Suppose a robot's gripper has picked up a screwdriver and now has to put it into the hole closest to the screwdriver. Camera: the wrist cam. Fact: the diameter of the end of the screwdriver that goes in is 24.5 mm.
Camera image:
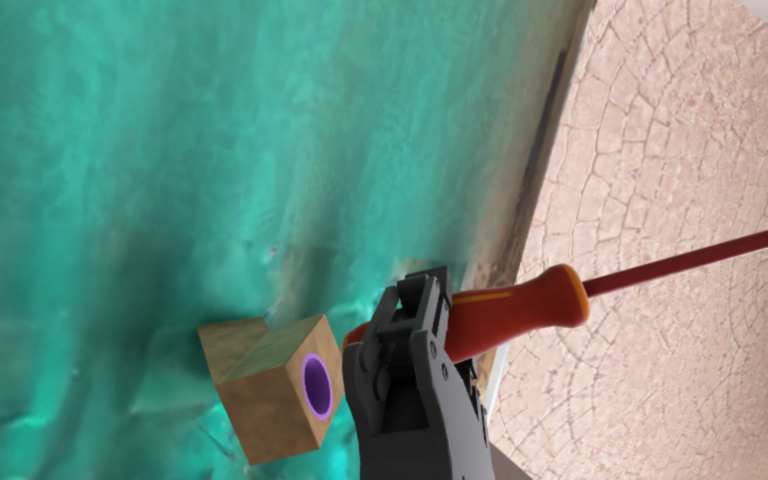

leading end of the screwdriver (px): (345, 357)
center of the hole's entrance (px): (317, 385)
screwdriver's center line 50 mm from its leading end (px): (457, 326)
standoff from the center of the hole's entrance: 22.8 mm
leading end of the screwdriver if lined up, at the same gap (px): (362, 373)
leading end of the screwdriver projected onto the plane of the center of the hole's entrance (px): (298, 371)

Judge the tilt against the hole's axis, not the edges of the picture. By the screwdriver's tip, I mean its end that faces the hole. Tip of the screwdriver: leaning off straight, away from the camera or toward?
Toward

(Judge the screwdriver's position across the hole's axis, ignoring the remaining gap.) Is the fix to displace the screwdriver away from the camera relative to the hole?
Yes
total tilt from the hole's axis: 1.5°
